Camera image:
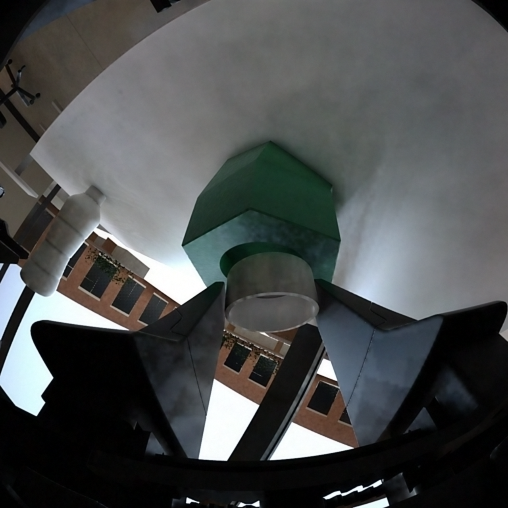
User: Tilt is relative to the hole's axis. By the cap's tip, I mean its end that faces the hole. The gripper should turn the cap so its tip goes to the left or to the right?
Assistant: So the tip goes to the right.
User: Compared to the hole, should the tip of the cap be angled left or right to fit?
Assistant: Right.
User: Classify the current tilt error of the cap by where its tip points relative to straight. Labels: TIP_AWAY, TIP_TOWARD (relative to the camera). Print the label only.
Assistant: TIP_AWAY
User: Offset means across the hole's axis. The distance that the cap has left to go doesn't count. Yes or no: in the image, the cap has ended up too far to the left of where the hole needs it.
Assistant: No
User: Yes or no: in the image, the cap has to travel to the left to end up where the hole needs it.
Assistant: Yes
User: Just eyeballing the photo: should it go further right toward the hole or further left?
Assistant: It should go further left.
